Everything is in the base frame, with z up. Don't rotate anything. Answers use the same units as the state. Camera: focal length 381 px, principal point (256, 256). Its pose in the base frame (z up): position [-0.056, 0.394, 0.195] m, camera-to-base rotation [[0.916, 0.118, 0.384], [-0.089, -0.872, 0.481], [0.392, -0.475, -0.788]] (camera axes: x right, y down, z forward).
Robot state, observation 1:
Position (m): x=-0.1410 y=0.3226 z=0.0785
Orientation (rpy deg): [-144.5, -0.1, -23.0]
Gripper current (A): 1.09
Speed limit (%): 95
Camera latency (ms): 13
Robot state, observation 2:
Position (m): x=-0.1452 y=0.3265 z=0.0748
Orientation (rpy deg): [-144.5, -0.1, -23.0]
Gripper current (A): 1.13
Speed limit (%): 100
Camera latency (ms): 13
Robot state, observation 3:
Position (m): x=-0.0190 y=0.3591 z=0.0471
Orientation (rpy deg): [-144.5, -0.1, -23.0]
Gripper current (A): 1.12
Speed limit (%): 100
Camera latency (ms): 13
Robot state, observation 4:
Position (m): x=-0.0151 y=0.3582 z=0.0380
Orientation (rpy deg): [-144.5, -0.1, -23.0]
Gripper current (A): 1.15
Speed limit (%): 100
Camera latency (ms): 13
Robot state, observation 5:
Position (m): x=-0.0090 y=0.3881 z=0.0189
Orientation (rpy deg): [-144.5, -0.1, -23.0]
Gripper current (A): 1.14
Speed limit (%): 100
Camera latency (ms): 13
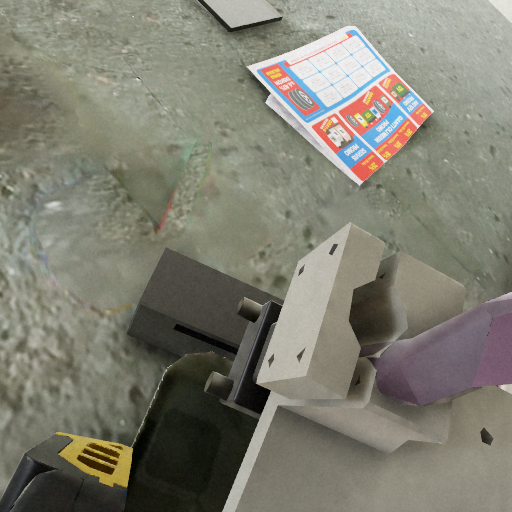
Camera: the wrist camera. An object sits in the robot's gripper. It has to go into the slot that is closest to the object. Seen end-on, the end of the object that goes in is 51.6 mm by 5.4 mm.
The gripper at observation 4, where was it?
x=-0.0151 y=0.3582 z=0.0380

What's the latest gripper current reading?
1.14 A
